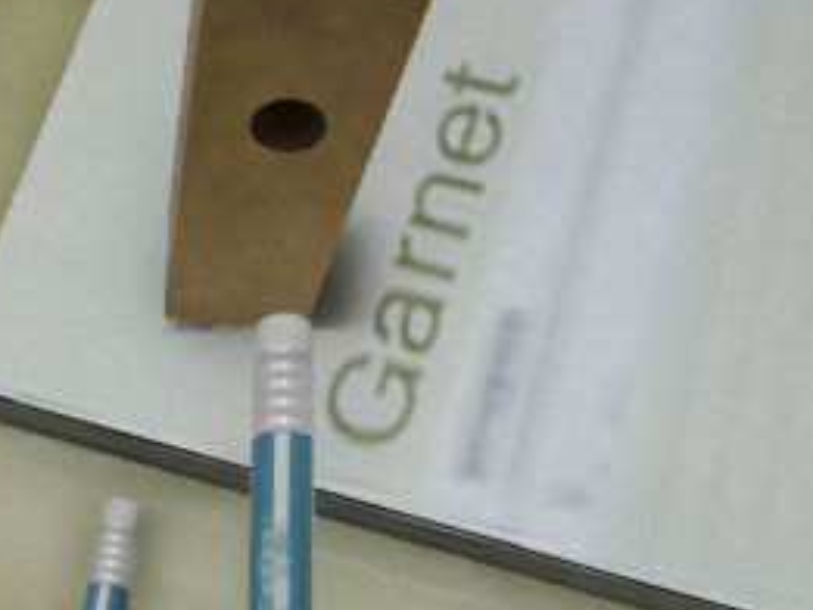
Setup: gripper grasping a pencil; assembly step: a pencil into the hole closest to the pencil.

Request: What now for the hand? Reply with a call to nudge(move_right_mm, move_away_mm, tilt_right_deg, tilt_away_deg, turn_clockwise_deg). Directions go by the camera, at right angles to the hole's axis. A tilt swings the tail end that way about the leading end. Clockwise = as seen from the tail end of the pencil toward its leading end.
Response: nudge(0.1, -6.6, 0, 0, 0)
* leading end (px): [284, 323]
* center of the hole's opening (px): [288, 126]
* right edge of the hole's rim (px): [327, 126]
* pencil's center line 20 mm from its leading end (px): [282, 482]
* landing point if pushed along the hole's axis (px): [286, 163]
